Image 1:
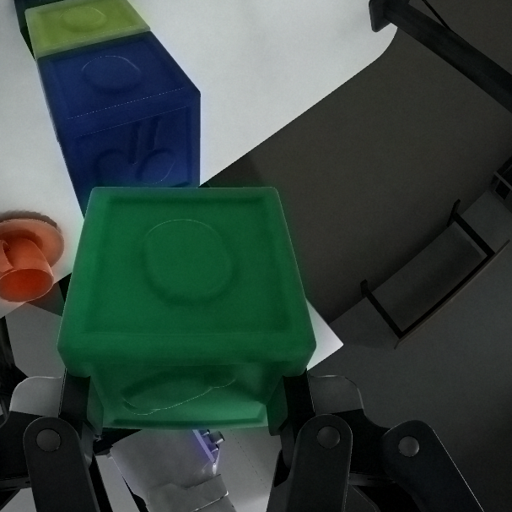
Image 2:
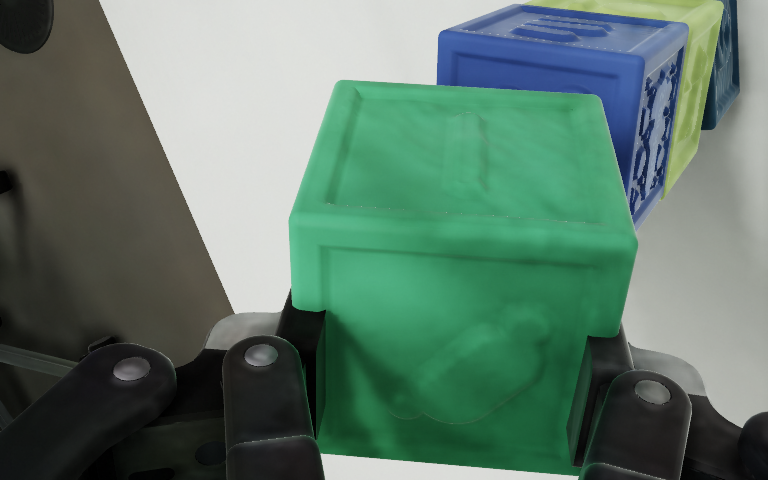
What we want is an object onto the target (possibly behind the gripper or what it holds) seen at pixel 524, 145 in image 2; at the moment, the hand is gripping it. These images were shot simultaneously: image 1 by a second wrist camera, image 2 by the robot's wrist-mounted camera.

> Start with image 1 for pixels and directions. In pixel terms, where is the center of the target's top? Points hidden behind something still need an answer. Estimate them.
(140, 164)

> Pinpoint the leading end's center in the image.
(184, 247)

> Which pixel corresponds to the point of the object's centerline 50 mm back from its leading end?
(186, 390)

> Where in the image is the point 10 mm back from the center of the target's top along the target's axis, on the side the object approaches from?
(149, 182)

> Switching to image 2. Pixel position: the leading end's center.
(457, 196)

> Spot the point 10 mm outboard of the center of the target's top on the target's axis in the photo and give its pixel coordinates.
(510, 156)

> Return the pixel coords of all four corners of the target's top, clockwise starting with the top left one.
(436, 29), (644, 57), (613, 261), (427, 216)

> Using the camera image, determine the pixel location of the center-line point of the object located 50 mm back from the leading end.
(451, 346)

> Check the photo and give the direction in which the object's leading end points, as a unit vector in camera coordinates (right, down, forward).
[0.09, -0.56, 0.82]

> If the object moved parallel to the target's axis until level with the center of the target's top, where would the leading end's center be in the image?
(525, 145)

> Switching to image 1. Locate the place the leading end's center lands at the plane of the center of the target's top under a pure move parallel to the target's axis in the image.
(139, 165)

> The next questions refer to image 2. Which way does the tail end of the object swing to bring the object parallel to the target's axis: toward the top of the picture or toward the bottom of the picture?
up

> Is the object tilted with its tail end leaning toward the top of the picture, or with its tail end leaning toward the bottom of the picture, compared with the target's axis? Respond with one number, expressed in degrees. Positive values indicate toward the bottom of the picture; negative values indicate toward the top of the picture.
9

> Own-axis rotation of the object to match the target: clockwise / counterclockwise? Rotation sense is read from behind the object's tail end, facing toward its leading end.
counterclockwise

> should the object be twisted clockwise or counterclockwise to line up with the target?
counterclockwise

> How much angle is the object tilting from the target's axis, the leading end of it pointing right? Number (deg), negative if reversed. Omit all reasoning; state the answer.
-24

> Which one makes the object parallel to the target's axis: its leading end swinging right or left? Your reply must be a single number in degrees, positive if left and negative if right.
-24

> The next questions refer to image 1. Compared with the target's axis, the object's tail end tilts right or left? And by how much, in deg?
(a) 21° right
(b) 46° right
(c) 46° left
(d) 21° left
d
